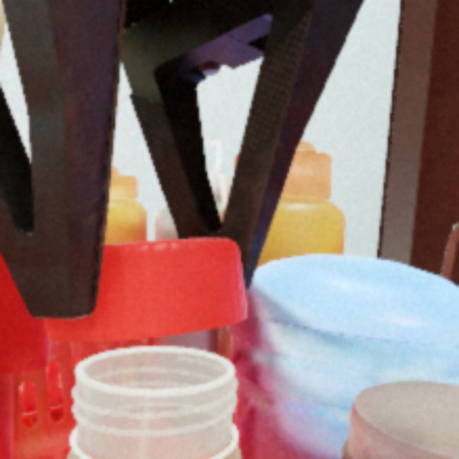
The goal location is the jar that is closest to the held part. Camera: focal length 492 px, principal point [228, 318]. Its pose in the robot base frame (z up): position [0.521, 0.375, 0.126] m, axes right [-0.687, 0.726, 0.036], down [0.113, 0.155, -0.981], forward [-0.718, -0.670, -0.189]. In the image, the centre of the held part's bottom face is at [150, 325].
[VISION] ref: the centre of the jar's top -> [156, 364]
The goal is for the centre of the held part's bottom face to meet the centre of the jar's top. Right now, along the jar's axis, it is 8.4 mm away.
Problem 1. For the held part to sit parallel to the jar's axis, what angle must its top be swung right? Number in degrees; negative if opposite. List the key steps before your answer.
Leading end at [150, 325]
10 mm back along its center line: [145, 279]
If it were straight, that would be at [150, 280]
The difference has a component of 5.1 px left
At about 4.69 px/mm, that's 5.1 / 4.69 = 1.1 mm
Its top leans asin(1.1 / 10) = 6° that way, so its leading end points right
So: 6
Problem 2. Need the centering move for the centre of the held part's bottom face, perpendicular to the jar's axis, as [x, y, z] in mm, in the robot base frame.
[-0.1, 2.3, 0.0]
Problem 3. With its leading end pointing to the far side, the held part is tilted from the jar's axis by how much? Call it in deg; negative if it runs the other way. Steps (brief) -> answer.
If it were straight, the held part would be seen about 78° from end-on
It's seen about 84° from end-on
Its top leans 84 - 78 = 6° to the far side, so its leading end points to the near side
So: -6
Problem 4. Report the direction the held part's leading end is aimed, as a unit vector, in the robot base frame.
[-0.02, 0.15, -0.99]
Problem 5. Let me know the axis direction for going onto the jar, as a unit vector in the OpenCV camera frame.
[-0.04, 0.98, 0.19]
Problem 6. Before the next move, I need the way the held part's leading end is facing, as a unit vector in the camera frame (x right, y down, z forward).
[0.09, 0.99, 0.10]
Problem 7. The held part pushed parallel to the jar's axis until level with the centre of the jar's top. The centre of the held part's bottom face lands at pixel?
[149, 362]
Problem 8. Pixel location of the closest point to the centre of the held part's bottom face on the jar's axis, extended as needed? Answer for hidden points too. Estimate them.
[157, 327]
